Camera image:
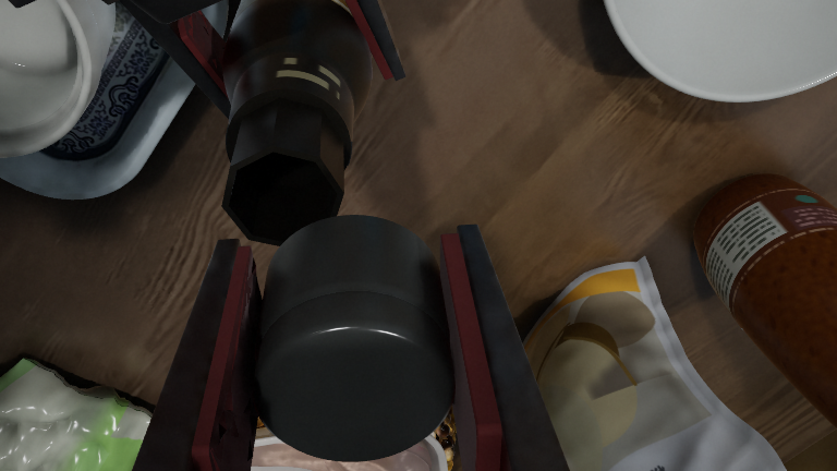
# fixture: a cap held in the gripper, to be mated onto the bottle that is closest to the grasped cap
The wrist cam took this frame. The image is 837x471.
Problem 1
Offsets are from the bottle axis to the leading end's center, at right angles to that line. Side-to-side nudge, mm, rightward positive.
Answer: -14.5 mm
